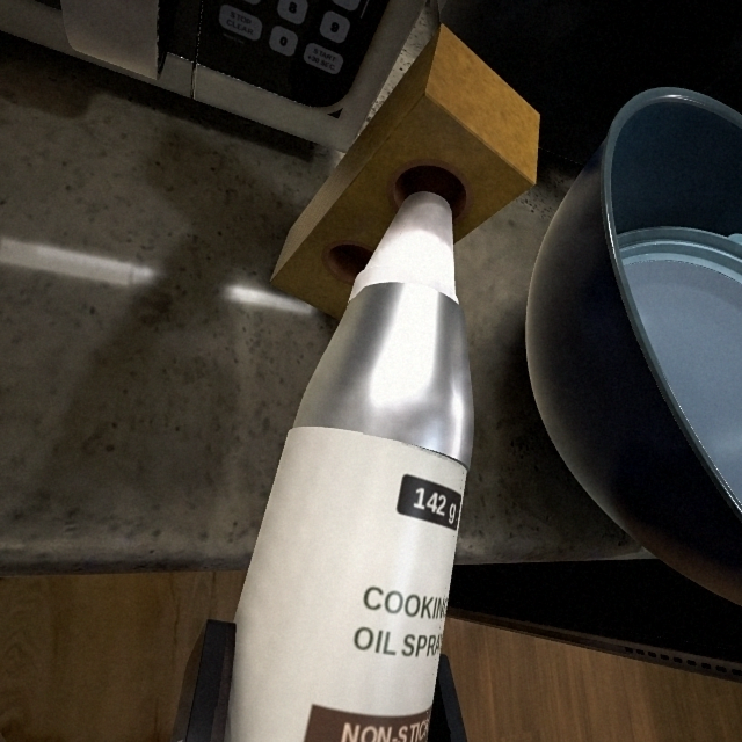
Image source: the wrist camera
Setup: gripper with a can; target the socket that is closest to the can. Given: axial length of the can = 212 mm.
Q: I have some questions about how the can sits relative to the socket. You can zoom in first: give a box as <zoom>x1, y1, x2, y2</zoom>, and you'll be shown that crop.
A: <zoom>320, 80, 610, 370</zoom>
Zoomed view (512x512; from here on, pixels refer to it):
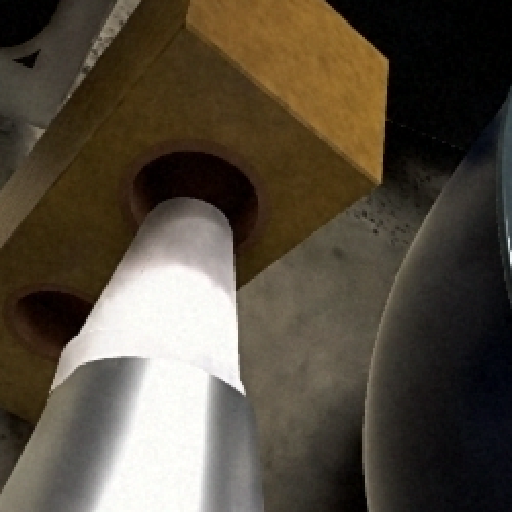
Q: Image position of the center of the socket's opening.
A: (193, 206)
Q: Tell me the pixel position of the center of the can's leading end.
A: (190, 220)
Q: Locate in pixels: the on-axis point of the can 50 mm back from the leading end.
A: (143, 435)
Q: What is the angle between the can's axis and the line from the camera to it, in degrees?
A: 49.4 degrees
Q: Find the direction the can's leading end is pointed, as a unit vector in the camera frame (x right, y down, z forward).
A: [0.22, -0.92, 0.34]
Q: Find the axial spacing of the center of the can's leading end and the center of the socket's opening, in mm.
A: 6.3 mm
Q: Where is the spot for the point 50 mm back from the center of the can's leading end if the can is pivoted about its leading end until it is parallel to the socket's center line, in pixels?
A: (149, 420)
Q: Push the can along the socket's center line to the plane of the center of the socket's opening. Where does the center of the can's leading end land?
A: (195, 199)
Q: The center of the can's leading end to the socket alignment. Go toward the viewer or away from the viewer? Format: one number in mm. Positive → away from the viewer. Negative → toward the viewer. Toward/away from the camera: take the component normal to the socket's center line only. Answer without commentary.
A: 1.9
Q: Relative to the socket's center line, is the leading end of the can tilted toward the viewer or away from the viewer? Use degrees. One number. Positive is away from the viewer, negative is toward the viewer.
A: -6.7
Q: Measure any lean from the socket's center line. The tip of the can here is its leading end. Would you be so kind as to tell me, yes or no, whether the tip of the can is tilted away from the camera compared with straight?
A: No
